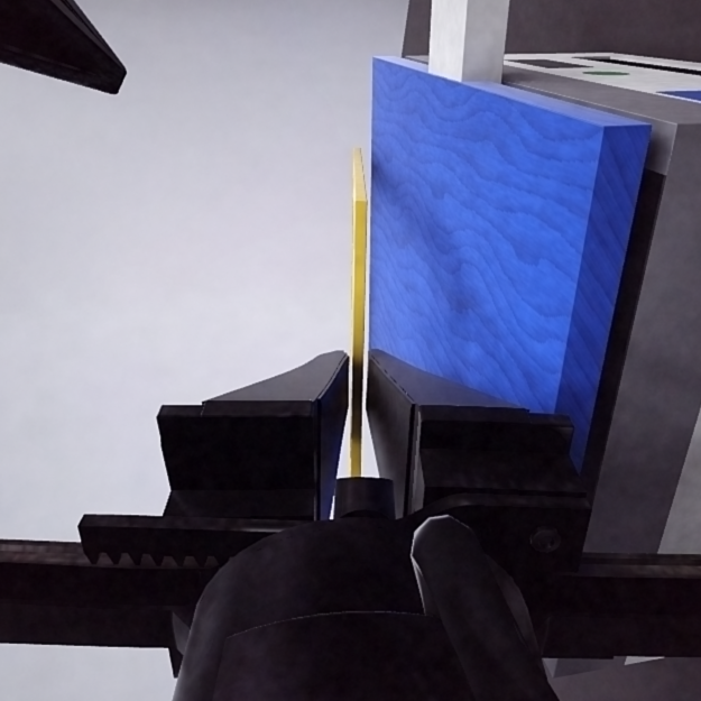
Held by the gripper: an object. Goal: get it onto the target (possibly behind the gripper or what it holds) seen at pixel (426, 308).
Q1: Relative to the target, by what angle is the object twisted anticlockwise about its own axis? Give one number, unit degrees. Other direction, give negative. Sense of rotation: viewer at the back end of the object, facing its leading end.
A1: 5
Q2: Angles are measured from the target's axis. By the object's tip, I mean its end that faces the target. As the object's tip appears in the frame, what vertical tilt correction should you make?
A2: Tip tilted up
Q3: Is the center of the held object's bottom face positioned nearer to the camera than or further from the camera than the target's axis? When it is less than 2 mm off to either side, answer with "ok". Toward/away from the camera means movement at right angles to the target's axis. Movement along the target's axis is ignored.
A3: further
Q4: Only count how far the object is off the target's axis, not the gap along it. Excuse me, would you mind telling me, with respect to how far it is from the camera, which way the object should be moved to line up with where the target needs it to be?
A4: Nearer the camera
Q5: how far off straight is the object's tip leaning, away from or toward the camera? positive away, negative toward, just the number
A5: -10°
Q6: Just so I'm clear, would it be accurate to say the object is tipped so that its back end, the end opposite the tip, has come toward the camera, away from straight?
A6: No
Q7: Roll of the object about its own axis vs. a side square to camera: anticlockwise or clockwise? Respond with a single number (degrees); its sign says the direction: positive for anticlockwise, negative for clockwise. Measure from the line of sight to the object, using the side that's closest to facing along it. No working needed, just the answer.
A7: -19
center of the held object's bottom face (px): (360, 306)
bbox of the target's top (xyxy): [367, 55, 604, 687]
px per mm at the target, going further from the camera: 0.8
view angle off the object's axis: 89°
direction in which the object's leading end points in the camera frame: [1.00, 0.01, 0.00]
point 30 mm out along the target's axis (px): (340, 315)
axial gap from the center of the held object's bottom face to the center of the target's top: 17.6 mm
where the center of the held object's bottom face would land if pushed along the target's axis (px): (404, 303)
